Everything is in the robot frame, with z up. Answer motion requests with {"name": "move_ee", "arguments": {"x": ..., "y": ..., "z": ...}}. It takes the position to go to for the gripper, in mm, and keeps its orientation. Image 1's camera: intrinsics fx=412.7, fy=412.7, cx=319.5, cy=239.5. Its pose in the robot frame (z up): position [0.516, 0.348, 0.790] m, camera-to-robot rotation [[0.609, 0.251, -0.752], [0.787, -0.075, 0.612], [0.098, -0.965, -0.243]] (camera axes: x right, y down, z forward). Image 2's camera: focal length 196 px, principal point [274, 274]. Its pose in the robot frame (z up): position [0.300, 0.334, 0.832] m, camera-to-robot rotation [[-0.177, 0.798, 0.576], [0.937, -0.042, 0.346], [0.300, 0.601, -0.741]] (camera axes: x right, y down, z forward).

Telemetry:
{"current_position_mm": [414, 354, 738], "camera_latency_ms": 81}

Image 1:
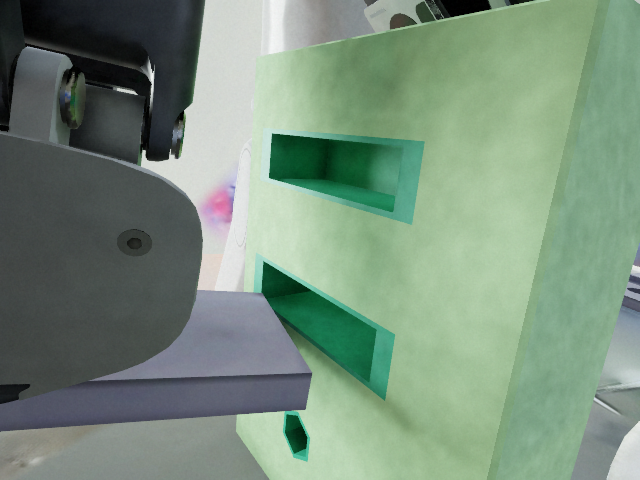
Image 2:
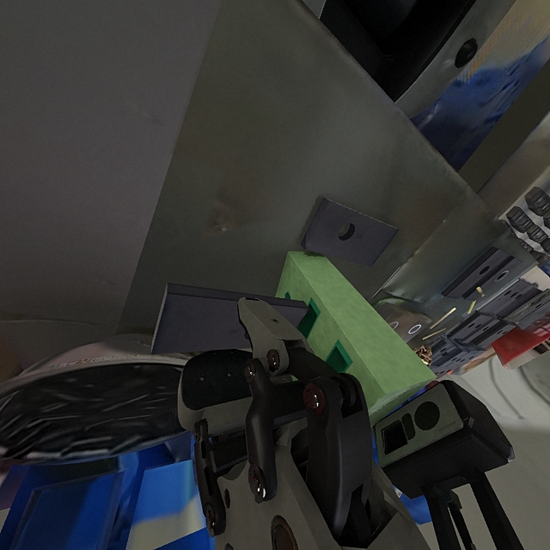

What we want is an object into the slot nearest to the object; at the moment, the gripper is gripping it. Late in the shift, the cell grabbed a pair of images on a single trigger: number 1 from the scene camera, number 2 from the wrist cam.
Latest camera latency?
81 ms
